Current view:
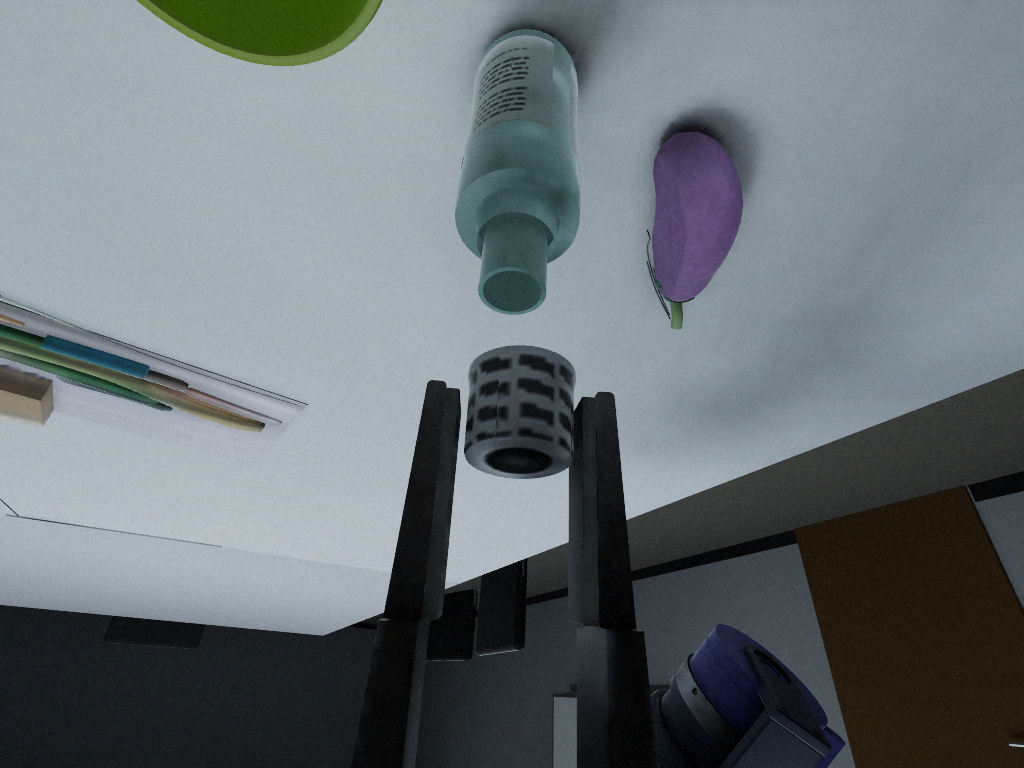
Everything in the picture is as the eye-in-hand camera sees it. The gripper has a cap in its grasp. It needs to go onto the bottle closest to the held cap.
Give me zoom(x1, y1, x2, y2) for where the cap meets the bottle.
zoom(370, 270, 660, 560)
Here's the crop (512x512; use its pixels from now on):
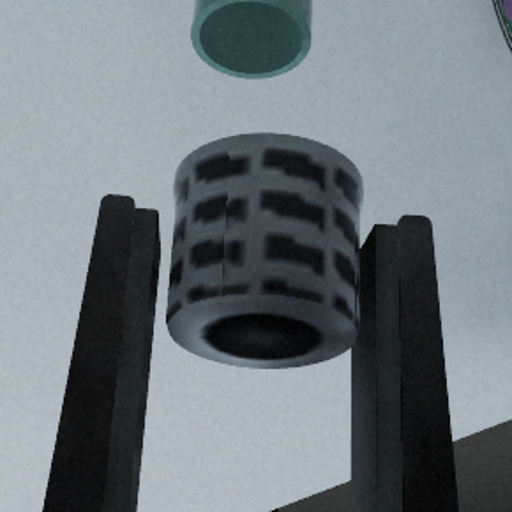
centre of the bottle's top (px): x=251, y=39
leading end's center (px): x=268, y=188
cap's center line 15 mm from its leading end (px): x=264, y=281
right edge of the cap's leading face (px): x=362, y=193
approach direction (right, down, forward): [0.05, -0.84, 0.54]
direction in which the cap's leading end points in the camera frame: [0.05, -0.85, 0.52]
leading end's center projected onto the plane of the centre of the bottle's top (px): x=275, y=33
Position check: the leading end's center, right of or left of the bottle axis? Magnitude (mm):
4 mm right
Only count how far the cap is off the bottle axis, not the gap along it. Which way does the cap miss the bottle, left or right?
right
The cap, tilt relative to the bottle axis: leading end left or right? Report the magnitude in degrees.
0°
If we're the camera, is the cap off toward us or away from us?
toward us
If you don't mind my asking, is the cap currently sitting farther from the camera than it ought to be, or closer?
closer
